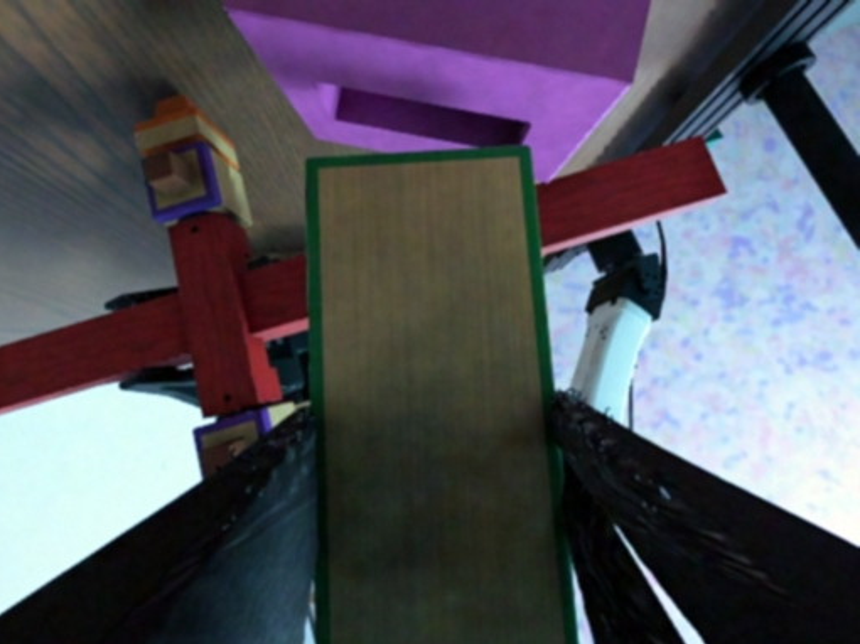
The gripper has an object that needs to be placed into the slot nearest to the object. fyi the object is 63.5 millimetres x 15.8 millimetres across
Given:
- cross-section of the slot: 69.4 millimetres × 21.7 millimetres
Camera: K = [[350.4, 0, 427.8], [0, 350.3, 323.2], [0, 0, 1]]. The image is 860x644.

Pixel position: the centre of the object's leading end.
[418, 164]
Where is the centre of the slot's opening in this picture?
[422, 121]
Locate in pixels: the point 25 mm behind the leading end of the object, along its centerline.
[423, 245]
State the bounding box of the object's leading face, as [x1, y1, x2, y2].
[303, 142, 531, 184]
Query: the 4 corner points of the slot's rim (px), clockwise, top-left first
[310, 80], [533, 122], [516, 154], [331, 119]
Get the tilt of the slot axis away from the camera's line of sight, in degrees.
63.0°
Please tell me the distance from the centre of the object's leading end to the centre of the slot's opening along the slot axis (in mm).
19.8 mm
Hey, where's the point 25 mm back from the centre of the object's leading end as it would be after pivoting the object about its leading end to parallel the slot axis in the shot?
[402, 247]
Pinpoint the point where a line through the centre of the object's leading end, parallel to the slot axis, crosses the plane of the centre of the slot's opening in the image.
[431, 98]
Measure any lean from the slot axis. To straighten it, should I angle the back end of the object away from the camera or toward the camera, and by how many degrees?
Away from the camera, 10.6 degrees
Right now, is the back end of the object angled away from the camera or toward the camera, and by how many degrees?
Toward the camera, 10.6 degrees
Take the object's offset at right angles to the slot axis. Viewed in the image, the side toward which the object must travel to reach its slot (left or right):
Left
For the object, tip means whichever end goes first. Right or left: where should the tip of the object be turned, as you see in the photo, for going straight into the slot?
right
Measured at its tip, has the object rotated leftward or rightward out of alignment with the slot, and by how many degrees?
Leftward, 13.6°
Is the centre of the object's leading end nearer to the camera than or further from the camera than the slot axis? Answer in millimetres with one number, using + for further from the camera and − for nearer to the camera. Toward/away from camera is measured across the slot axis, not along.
-13.7
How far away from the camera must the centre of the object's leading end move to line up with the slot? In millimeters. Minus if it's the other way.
13.7
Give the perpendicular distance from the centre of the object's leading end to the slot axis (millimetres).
13.8 mm
